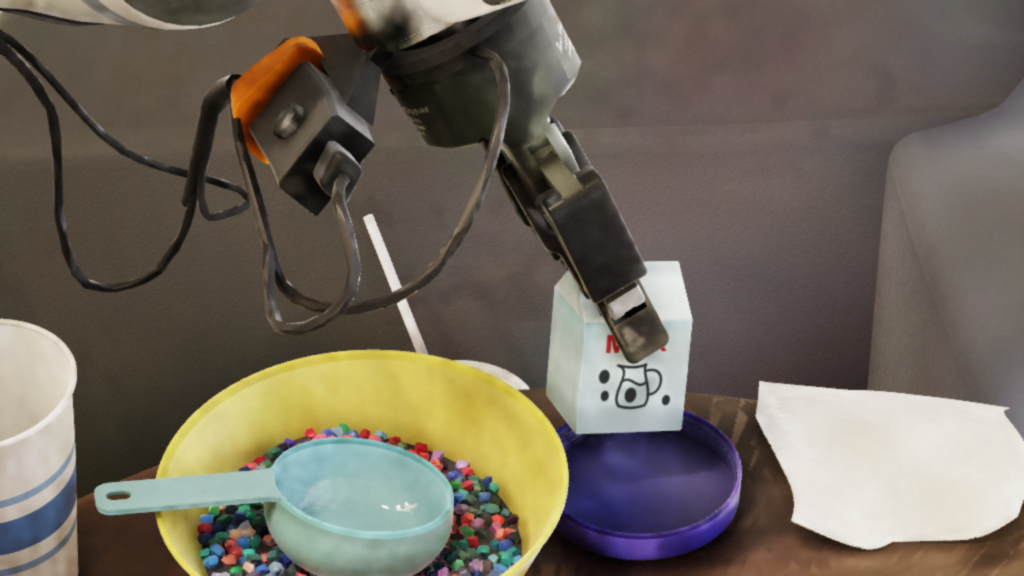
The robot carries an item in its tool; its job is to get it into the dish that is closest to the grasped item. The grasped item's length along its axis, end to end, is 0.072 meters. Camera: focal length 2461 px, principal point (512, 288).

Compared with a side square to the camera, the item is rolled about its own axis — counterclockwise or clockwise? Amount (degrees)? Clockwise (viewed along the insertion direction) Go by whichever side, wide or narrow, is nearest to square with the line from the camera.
counterclockwise, 19°
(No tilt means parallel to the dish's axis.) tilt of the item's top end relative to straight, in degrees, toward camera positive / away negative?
-18°
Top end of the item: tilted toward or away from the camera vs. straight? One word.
away
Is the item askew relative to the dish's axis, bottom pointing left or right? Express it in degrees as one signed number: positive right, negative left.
-5
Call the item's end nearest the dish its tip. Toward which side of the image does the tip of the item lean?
Left
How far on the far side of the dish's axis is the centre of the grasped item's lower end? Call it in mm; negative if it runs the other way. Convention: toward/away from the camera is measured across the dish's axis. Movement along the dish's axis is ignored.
20.9
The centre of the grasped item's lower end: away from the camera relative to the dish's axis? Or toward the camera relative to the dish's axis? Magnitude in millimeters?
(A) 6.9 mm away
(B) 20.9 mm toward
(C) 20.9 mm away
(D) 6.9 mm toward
C
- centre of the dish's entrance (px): (639, 467)
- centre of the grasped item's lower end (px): (612, 413)
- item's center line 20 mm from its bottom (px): (616, 372)
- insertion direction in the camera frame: [0.03, 0.79, 0.61]
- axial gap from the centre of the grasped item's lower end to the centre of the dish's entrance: 14.2 mm
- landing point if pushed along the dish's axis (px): (612, 436)
